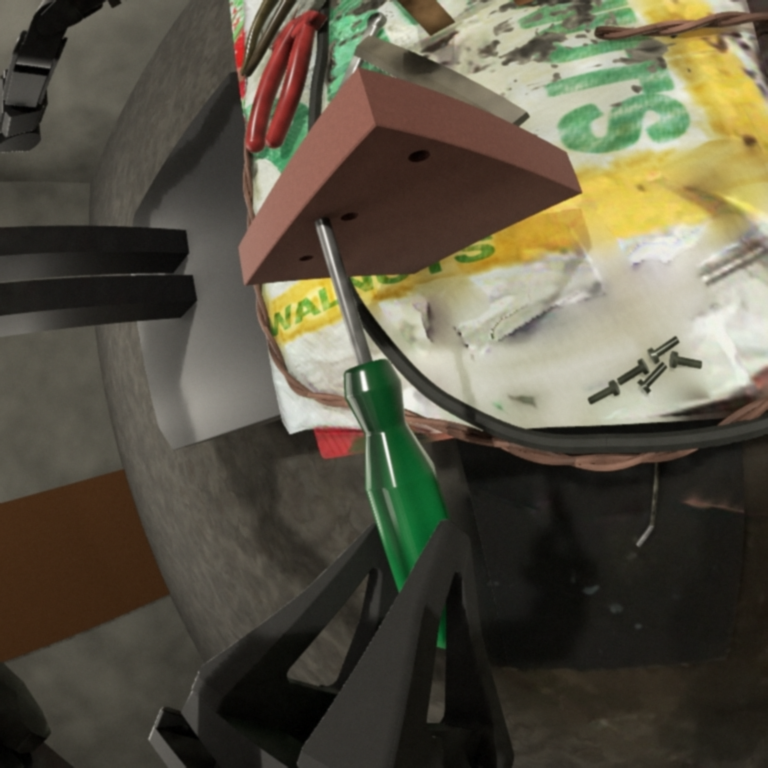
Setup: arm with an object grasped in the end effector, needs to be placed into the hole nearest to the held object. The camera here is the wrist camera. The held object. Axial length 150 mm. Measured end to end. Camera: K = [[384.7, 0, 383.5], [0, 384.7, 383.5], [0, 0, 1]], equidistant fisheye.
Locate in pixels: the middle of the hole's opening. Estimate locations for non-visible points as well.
(349, 216)
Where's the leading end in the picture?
(321, 219)
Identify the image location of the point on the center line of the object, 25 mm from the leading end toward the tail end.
(343, 290)
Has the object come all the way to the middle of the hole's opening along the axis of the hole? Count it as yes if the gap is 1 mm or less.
Yes
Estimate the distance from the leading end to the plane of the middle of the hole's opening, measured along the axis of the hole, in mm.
0
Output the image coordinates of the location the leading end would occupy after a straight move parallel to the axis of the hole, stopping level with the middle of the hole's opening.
(321, 218)
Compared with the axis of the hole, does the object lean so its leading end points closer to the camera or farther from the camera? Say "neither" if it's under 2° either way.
neither
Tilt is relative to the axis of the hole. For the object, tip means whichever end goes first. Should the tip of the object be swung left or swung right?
It should be swung right.
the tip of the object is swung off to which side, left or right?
left
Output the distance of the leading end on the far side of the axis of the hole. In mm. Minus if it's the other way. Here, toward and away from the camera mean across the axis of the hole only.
-3
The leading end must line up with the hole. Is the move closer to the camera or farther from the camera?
Farther
